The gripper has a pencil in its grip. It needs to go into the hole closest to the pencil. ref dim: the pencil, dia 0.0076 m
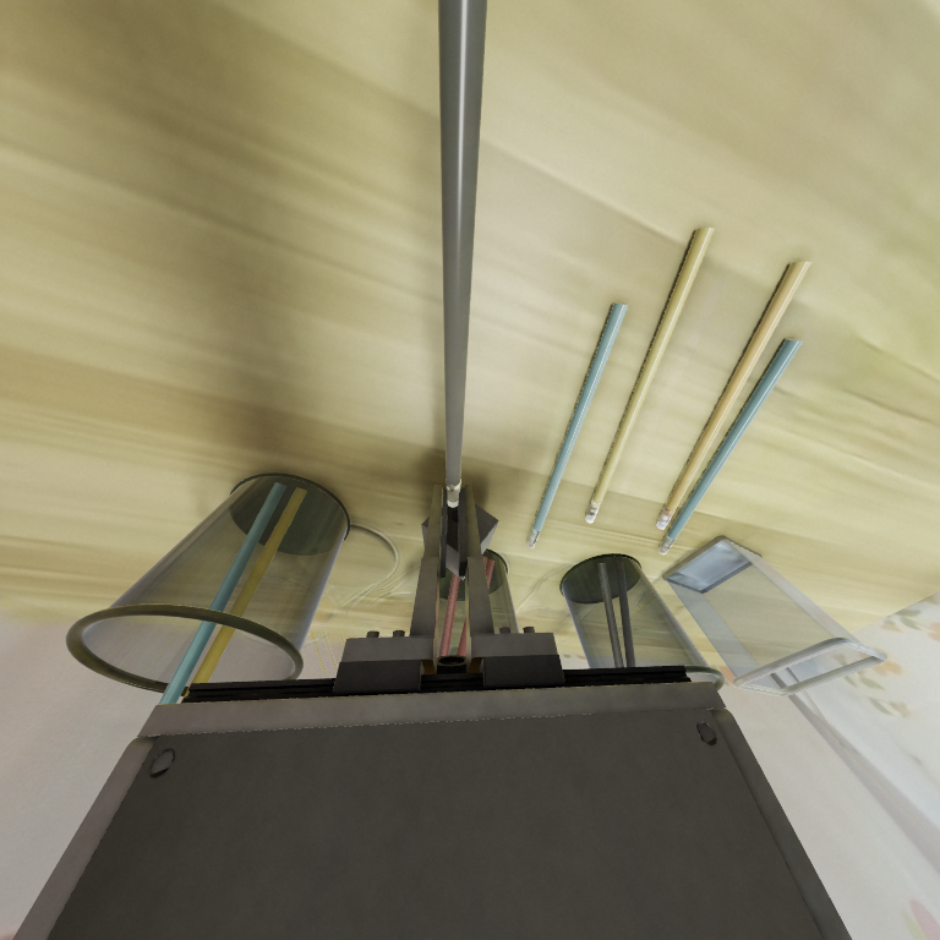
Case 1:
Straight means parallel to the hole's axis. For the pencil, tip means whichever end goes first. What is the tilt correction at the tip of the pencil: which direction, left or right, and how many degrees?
Left, 2°

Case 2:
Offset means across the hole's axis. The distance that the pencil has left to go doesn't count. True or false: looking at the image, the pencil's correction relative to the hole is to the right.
True

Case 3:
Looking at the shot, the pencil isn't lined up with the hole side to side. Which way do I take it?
Right
